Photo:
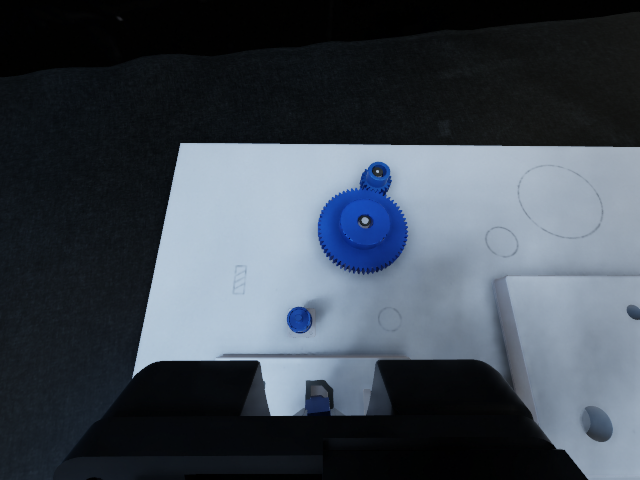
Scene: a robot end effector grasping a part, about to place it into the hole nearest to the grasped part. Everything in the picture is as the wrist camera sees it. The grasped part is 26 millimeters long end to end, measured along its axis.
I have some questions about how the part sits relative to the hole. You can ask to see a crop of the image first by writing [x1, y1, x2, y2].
[260, 350, 360, 450]
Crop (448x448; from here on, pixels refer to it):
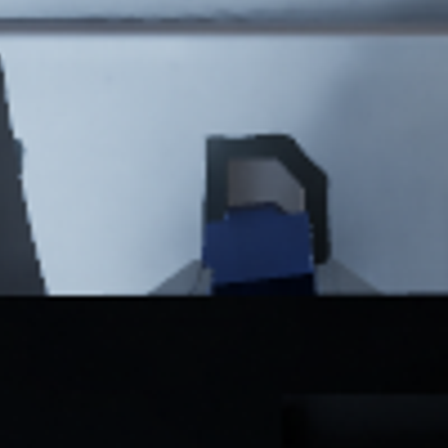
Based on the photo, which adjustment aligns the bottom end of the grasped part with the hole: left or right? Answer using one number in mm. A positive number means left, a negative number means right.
0
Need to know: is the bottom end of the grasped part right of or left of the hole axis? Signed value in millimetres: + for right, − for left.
0
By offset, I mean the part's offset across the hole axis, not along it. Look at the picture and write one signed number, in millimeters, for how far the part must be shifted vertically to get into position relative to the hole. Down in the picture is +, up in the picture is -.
-3 mm
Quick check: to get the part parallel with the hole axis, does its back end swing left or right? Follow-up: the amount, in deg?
Can't tell exactly from this view: probably between 10° left and 20° right. A closer look or another angle would help.
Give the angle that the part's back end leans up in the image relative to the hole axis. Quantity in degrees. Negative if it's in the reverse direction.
-12
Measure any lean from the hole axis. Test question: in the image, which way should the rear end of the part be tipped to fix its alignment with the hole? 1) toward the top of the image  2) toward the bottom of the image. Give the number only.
1
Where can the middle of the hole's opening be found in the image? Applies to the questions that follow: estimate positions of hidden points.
(265, 242)
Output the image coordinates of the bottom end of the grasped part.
(266, 274)
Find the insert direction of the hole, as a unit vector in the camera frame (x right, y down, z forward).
[-0.01, 0.35, 0.94]
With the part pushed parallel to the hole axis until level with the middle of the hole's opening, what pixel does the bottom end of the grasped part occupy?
(265, 267)
